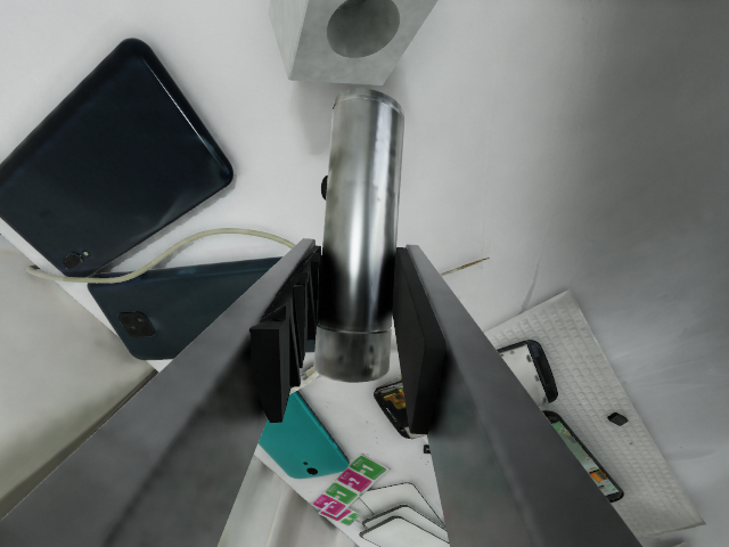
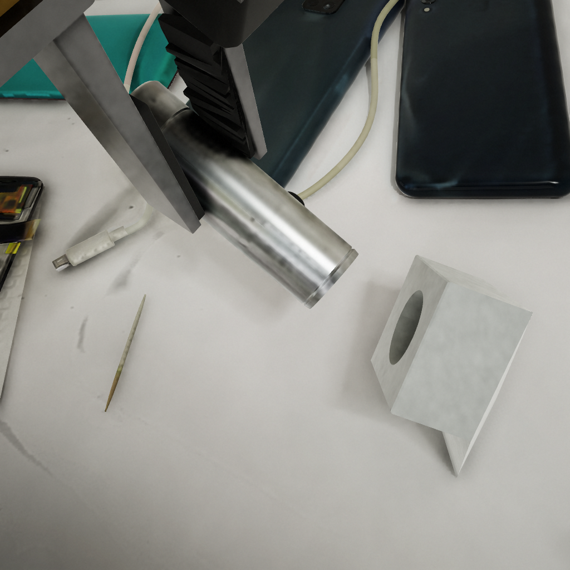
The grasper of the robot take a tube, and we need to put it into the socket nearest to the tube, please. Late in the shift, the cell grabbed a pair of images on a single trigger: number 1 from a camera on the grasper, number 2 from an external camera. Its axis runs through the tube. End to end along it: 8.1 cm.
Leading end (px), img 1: [370, 110]
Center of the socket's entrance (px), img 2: [405, 327]
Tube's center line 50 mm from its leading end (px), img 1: [355, 268]
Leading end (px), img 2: [334, 281]

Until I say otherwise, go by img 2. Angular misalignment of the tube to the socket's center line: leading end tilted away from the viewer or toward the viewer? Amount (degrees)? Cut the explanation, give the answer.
Toward, 5 degrees
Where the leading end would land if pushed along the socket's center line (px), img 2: [411, 309]
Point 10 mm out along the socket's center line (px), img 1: [372, 59]
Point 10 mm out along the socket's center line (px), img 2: [375, 316]
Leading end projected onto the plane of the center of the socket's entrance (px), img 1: [346, 31]

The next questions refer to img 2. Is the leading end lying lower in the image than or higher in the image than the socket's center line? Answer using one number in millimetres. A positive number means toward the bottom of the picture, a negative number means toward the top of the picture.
-6
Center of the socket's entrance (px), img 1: [363, 29]
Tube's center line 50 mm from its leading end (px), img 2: [212, 175]

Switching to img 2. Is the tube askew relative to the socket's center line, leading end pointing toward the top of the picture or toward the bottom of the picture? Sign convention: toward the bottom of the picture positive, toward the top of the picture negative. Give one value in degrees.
21

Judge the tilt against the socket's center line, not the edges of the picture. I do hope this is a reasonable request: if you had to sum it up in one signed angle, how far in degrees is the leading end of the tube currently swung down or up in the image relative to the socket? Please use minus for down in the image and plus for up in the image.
-21°

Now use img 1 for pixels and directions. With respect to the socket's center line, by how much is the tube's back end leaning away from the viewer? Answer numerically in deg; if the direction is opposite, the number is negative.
-6
